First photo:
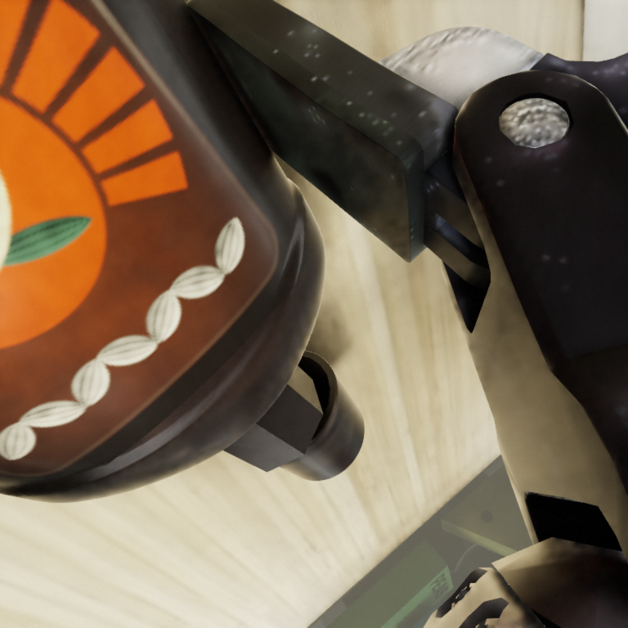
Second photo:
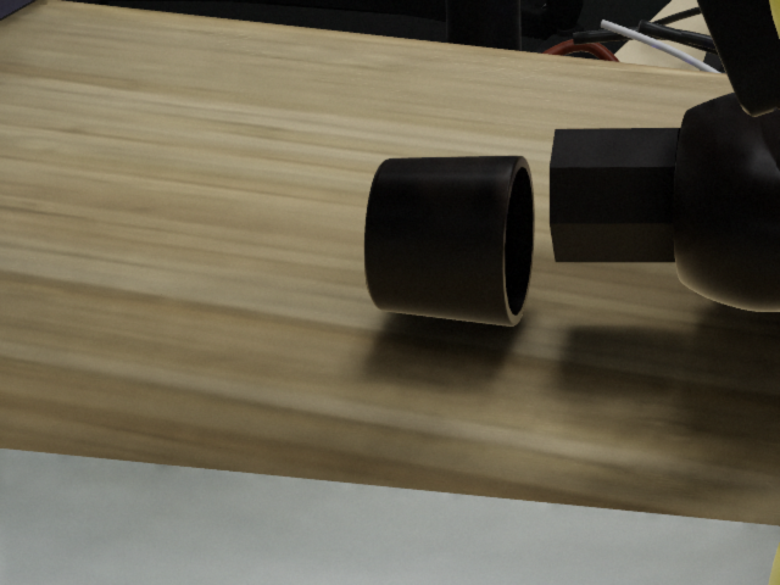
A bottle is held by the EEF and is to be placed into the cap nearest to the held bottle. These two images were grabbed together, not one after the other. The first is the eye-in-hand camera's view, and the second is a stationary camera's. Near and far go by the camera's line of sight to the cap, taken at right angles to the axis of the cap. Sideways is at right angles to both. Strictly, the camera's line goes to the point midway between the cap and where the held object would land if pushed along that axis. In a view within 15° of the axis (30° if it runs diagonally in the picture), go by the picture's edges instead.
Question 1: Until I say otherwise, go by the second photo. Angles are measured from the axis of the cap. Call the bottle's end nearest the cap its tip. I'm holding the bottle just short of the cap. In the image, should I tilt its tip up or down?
Up
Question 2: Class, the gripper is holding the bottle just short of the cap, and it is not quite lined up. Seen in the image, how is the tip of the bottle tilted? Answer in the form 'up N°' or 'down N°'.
down 3°
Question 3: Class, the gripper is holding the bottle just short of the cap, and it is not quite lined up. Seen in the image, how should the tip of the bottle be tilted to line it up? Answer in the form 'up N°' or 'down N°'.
up 3°
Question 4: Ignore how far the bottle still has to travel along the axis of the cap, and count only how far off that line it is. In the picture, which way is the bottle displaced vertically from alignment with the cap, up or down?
Up
